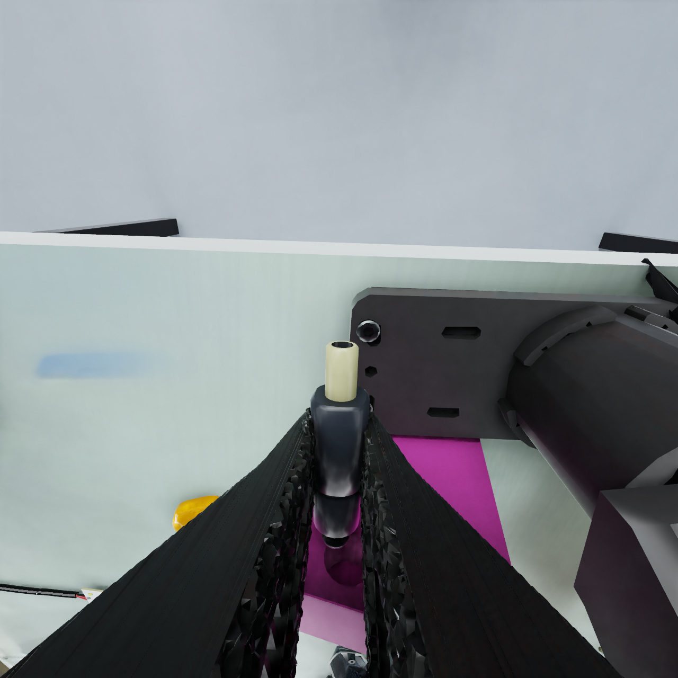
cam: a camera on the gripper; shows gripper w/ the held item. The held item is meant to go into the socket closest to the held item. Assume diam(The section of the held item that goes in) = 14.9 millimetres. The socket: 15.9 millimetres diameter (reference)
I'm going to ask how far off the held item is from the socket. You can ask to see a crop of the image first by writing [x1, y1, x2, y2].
[190, 330, 450, 590]
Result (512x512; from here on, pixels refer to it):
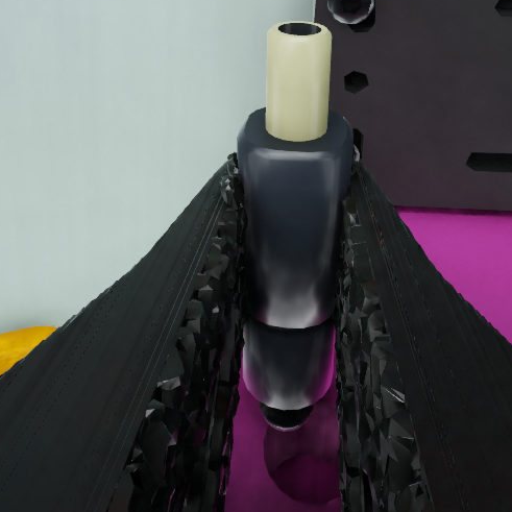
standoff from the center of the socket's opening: 2.7 mm

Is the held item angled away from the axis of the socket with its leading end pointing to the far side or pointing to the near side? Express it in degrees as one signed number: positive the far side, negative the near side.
-9

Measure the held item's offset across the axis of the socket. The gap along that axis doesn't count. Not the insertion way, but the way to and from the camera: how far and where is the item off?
4.0 mm too far from the camera

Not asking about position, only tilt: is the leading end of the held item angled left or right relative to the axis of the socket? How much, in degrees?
1° right
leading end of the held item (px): (286, 409)
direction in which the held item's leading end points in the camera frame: [-0.03, 0.96, 0.27]
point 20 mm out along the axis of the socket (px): (319, 368)
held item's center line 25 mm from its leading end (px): (290, 286)
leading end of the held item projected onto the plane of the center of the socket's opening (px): (285, 419)
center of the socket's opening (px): (311, 447)
